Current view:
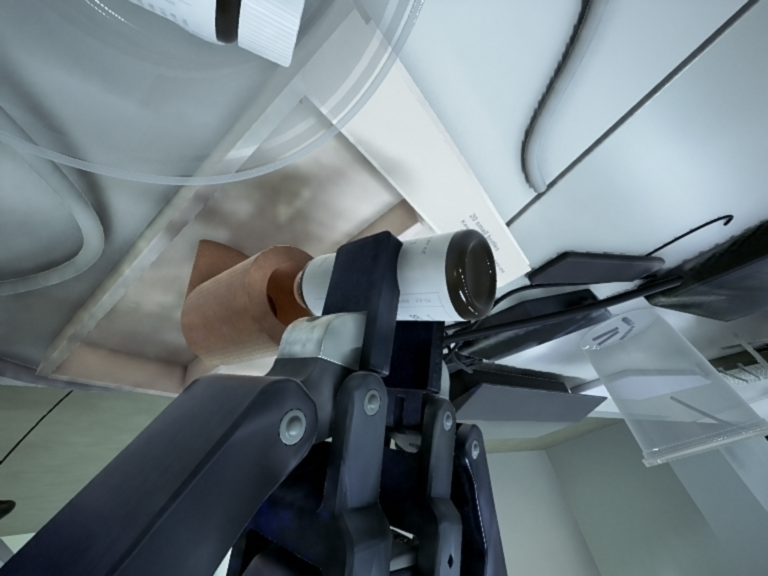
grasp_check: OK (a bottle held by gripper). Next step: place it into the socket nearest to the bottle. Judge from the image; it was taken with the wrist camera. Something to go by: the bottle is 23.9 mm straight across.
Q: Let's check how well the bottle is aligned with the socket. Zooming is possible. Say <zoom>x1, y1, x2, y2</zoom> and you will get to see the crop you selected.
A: <zoom>190, 130, 520, 460</zoom>
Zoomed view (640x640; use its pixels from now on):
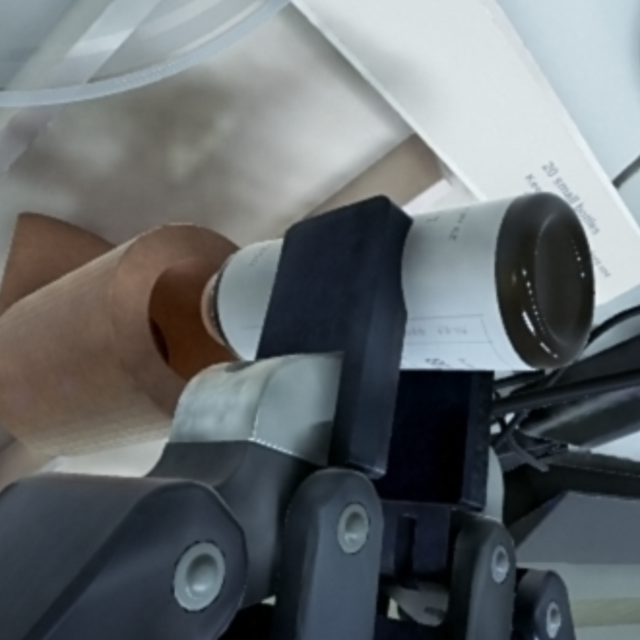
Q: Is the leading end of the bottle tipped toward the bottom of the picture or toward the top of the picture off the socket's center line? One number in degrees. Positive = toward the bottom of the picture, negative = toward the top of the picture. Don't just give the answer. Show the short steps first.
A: Leading end at (234, 307)
50 mm back along its center line: (439, 290)
If it were straight, that would be at (443, 231)
The difference has a component of 53.1 px toward the bottom of the picture
At about 6.48 px/mm, that's 53.1 / 6.48 = 8.2 mm
Its tail end leans asin(8.2 / 50) = 9° that way, so its leading end points toward the top of the picture
So: -9
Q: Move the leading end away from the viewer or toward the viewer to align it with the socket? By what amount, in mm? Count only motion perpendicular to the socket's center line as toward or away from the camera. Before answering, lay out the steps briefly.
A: Leading end at (234, 307), socket at (207, 322)
Gap along the axis ≈ 13.1 mm
Pushed straight in, it lands at (194, 322)
Its miss has a component of 12.0 px toward the viewer
Scale that way ≈ 3.66 px/mm
Offset = 12.0 / 3.66 = 3.3 mm
So: away, 3.3 mm
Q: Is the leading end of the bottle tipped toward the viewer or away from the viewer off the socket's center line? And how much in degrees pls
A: away, 7 deg
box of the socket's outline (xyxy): [148, 258, 258, 388]
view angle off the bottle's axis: 37 deg
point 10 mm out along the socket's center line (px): (237, 311)
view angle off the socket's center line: 41 deg
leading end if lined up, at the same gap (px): (247, 307)
